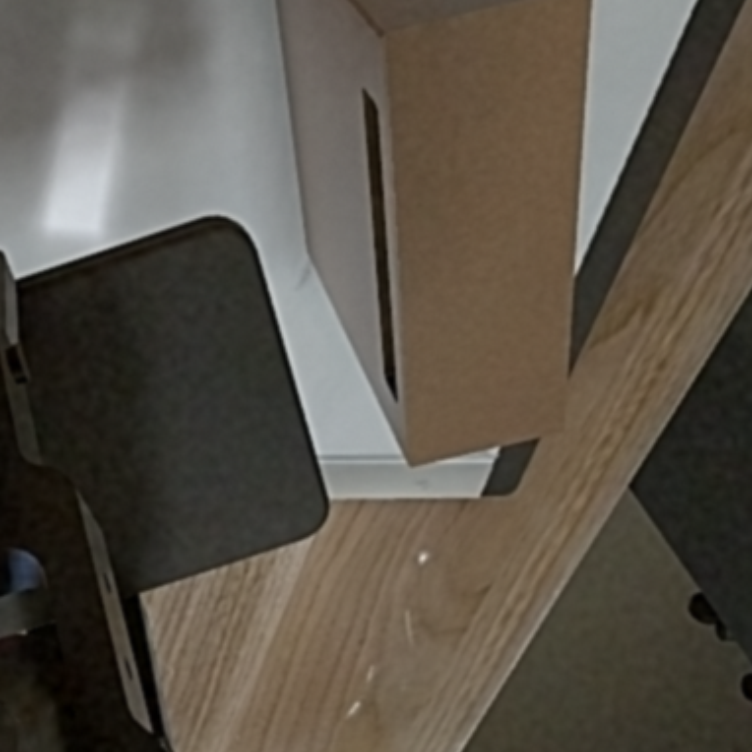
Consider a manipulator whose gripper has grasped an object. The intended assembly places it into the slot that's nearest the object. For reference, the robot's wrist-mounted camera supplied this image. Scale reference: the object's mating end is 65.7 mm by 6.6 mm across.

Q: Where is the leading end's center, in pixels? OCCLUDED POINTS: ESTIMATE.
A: [292, 374]
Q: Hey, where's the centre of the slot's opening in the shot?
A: [381, 259]
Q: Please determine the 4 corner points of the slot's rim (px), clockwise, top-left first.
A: [361, 84], [377, 106], [398, 406], [384, 379]
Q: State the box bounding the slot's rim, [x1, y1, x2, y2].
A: [361, 84, 398, 406]
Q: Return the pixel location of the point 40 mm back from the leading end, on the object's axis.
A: [75, 447]
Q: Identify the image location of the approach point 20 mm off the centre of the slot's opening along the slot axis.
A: [274, 285]
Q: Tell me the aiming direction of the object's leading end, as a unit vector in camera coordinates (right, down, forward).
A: [0.95, -0.32, -0.02]
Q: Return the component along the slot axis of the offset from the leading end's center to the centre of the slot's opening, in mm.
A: 21 mm
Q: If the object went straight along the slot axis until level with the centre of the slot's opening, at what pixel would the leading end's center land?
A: [412, 346]
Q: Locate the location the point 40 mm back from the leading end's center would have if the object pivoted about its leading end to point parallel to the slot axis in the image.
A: [69, 427]
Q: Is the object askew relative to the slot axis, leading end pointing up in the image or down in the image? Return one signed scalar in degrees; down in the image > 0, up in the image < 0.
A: -5
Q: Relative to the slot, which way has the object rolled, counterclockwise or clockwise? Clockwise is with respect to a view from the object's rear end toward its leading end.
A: Counterclockwise
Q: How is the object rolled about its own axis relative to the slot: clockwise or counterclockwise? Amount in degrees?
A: Counterclockwise, 12°
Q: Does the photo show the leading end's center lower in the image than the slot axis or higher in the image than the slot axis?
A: Lower
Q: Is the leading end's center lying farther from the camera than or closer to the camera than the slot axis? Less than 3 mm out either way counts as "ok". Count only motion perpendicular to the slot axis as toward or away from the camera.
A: Closer
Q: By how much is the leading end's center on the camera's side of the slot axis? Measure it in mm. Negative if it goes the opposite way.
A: 6
